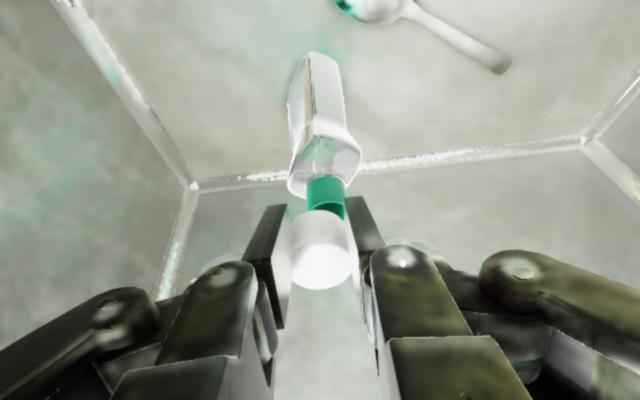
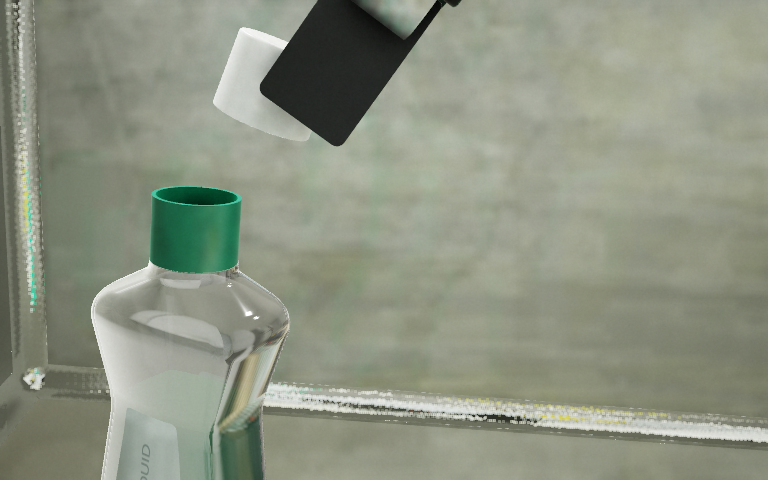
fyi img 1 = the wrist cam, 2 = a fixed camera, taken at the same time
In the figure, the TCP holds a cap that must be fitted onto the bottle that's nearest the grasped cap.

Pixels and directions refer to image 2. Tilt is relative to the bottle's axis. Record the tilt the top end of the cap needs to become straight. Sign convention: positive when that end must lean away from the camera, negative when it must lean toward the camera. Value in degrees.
4°

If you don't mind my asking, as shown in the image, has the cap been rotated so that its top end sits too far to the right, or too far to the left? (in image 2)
Its top end sits 17° too far to the right.

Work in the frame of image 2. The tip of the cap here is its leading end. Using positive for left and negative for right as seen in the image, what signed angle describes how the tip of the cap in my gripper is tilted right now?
17°

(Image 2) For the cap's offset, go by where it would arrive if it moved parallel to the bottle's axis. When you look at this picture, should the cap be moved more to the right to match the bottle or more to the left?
left

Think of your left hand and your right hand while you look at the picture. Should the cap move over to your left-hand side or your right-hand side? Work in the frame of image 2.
It should move over to the left-hand side.

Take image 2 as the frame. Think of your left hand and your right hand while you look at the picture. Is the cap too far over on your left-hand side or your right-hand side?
It's too far over on the right-hand side.

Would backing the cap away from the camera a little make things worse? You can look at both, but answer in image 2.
Yes
